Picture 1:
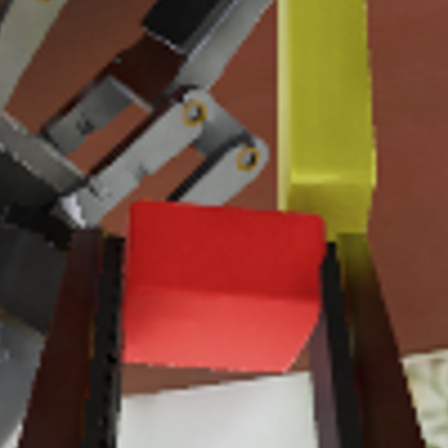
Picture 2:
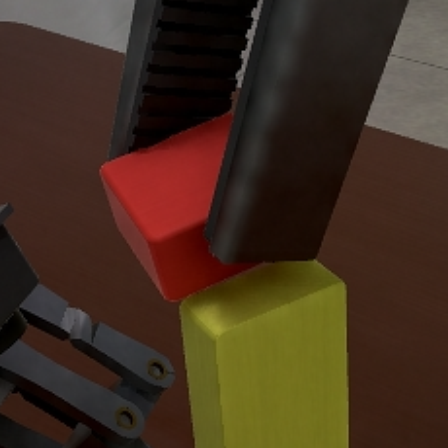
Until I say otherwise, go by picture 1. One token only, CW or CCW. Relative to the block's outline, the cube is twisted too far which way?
CW
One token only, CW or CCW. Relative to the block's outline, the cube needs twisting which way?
CCW
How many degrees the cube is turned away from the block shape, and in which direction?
8° clockwise
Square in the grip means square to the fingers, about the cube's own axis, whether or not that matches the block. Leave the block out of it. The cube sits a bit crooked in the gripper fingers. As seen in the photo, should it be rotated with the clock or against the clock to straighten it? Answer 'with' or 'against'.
against
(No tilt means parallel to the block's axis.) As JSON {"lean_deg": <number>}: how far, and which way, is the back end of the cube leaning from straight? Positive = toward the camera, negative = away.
{"lean_deg": -9}
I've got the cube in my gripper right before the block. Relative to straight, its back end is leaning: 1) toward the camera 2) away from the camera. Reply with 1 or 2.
2
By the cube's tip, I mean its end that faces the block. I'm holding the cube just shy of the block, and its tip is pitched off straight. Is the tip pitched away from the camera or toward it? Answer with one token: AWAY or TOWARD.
TOWARD
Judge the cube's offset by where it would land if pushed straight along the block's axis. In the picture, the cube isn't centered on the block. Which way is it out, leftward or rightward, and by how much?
Leftward, 17.3 mm
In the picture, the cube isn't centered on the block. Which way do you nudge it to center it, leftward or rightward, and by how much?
Rightward, 17.3 mm
